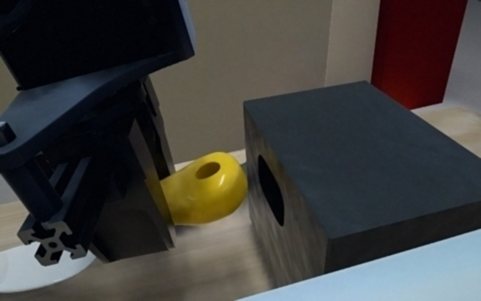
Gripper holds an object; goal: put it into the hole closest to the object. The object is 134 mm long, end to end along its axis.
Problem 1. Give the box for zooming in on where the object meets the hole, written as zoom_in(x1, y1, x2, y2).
zoom_in(130, 101, 330, 301)
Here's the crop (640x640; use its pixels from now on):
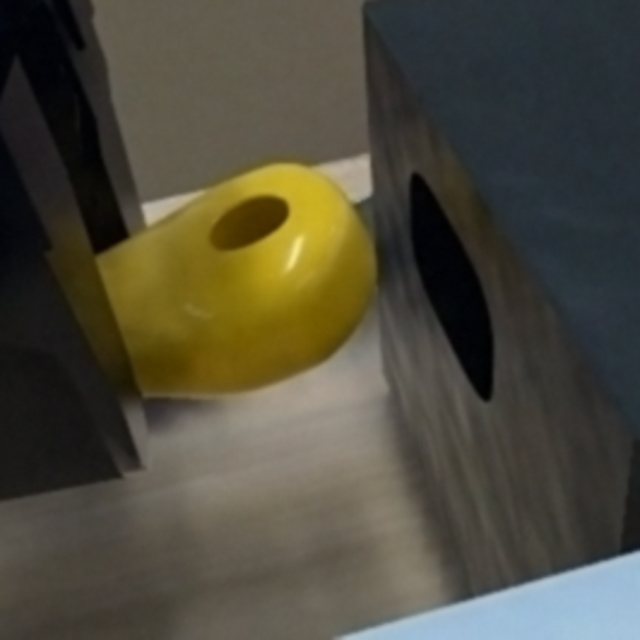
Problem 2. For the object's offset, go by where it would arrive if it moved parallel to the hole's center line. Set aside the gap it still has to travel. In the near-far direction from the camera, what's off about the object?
It's too far from the camera.
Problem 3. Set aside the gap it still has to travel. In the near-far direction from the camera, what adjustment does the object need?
Move it nearer the camera.
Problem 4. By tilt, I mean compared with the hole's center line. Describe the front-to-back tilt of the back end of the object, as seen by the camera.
Leaning away from the camera
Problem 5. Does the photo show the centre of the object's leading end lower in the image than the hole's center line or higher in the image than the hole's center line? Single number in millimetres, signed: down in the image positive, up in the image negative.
-7.6
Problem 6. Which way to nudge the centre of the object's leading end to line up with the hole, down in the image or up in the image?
Down
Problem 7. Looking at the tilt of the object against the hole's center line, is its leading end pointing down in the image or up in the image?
Up
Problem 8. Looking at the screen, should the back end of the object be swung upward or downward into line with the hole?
upward
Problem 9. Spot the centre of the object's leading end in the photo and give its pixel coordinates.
(365, 231)
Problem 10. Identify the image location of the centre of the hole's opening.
(448, 282)
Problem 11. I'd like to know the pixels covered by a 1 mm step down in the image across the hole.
8.9
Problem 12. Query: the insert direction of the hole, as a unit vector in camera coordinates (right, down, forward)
[0.96, -0.19, 0.19]
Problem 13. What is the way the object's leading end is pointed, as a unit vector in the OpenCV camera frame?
[0.92, -0.37, -0.13]
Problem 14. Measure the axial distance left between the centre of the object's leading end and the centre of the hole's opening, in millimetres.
7.4 mm
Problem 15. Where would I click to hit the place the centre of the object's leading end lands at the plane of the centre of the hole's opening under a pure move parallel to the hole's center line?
(427, 218)
